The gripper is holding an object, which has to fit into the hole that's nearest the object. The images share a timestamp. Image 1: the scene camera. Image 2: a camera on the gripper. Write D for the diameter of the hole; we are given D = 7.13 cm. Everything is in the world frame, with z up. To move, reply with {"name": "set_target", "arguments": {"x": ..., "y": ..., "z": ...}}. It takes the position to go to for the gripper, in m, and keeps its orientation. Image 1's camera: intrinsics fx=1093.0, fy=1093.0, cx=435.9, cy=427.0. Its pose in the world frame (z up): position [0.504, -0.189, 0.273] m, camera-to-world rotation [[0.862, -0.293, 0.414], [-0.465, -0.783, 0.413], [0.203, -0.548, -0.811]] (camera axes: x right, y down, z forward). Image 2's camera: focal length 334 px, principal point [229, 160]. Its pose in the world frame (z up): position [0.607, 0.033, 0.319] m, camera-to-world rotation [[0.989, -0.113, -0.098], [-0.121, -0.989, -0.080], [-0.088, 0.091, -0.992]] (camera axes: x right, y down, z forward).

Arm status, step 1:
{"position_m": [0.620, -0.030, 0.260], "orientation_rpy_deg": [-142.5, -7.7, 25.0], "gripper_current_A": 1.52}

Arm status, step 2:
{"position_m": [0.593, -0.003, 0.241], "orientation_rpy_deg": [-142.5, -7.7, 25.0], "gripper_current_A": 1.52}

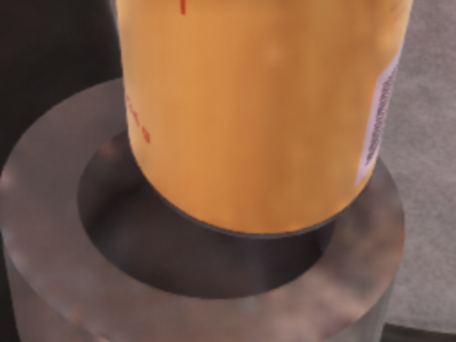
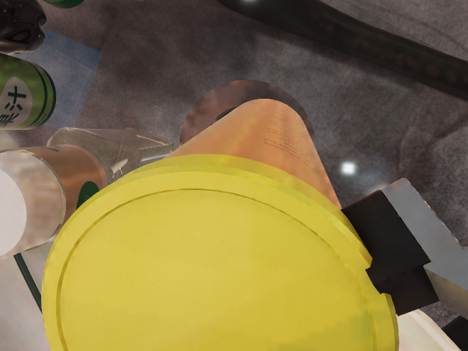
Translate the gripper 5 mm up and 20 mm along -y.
{"name": "set_target", "arguments": {"x": 0.593, "y": -0.023, "z": 0.246}}
